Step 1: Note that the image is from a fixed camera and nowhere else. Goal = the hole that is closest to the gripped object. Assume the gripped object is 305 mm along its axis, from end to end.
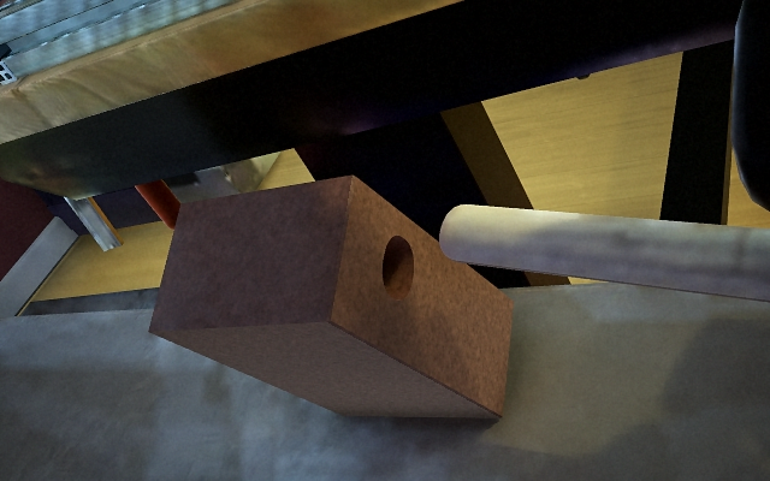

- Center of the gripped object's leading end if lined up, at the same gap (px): (447, 263)
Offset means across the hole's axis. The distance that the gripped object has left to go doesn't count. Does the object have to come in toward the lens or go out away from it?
in
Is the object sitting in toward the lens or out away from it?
out
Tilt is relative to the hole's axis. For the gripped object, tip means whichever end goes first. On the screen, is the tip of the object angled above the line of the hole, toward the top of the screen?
Yes
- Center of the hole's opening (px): (398, 268)
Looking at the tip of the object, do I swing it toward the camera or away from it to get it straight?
Toward
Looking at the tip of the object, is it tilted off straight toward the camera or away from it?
Away
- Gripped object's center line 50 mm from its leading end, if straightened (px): (714, 200)
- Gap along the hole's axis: 11.1 mm
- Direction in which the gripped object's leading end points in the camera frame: [-0.80, -0.09, 0.60]
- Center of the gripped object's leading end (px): (445, 231)
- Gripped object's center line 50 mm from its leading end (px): (709, 258)
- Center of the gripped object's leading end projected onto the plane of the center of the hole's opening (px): (397, 237)
